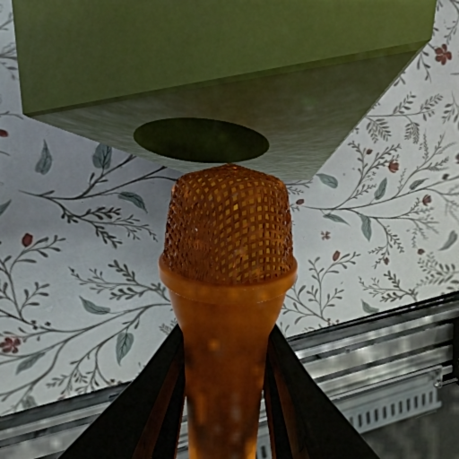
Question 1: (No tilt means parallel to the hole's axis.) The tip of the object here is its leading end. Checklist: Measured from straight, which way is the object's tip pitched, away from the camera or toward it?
The tip is pitched 6° toward the camera.
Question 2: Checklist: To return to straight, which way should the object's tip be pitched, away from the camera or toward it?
The tip should be pitched 6° away from the camera.
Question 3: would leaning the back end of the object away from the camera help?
no
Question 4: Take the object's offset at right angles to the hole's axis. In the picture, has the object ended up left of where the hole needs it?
No
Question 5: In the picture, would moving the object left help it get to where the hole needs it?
Yes
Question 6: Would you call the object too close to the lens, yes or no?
Yes
